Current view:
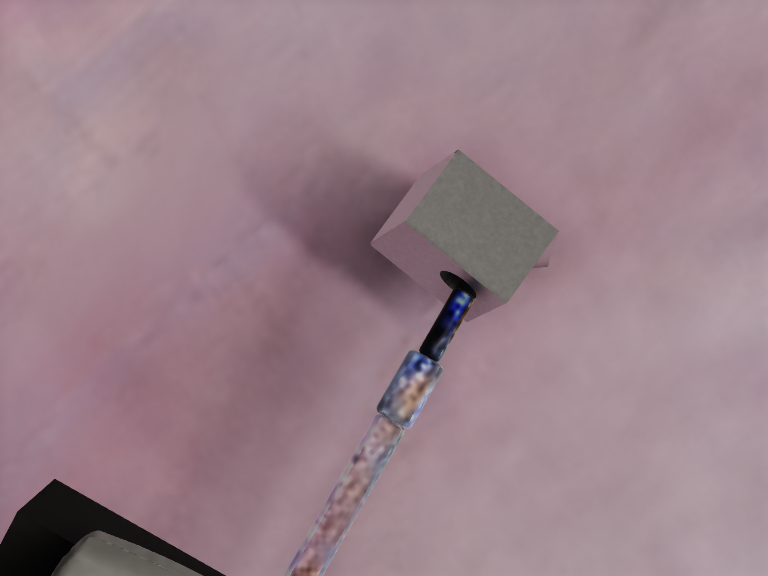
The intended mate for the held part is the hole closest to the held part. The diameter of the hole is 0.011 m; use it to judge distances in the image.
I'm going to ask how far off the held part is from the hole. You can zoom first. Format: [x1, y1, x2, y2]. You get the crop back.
[360, 240, 530, 410]
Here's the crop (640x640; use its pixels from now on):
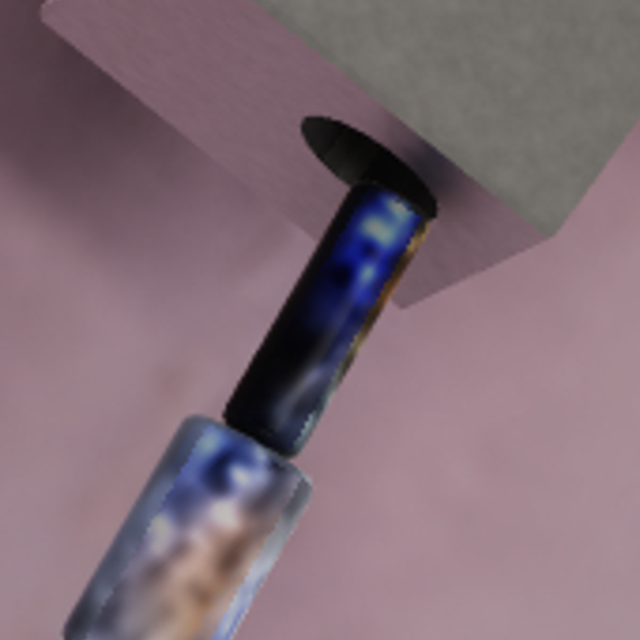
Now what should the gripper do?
Tilt the held part's back end 6° to the left and 14° nearer to the camera, pivoting on its leading end. Shift the held part 2.6 mm to the left and 2.2 mm further from the camera. Then push it straight in.
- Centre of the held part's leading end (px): (397, 195)
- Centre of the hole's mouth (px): (369, 168)
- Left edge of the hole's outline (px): (302, 120)
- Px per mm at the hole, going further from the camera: 4.8
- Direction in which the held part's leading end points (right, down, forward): [0.50, -0.86, 0.07]
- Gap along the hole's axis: 1.1 mm
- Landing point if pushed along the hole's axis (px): (406, 182)
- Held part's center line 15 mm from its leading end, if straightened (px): (271, 369)
